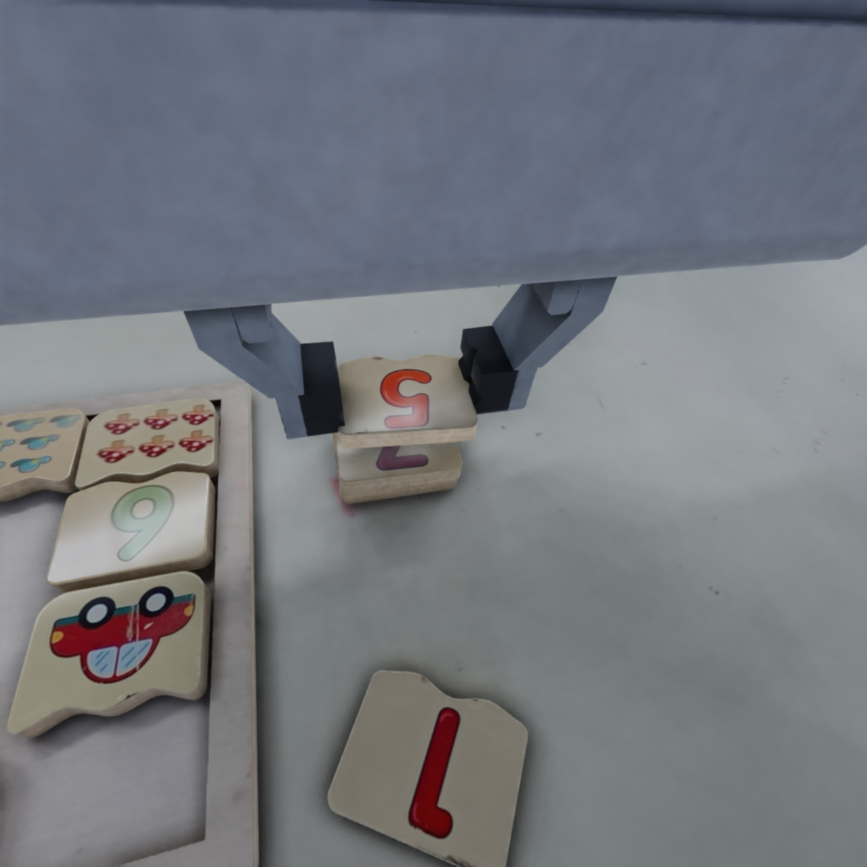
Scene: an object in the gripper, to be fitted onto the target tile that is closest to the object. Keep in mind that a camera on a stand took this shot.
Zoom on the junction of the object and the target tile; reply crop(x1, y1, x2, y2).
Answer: crop(280, 320, 520, 560)
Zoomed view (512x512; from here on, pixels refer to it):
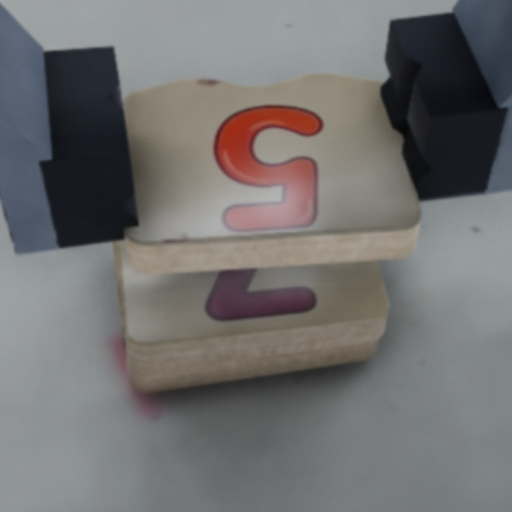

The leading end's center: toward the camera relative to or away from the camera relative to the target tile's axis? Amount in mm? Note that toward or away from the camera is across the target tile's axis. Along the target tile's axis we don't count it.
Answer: Away, 1 mm

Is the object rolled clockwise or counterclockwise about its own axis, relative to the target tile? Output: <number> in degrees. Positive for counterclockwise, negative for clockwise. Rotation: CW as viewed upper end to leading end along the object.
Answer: -4

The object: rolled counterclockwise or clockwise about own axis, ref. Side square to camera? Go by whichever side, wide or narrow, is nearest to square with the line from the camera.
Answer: Counterclockwise

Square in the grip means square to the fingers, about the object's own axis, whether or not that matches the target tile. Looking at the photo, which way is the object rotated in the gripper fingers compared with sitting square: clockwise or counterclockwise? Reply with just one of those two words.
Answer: clockwise

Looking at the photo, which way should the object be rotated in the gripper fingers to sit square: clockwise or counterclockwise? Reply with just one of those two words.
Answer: counterclockwise
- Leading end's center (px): (265,181)
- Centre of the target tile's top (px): (246,250)
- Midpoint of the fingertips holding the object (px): (266,189)
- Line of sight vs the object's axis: 42 degrees
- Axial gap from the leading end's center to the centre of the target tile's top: 13 mm
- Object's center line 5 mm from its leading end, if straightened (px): (266,154)
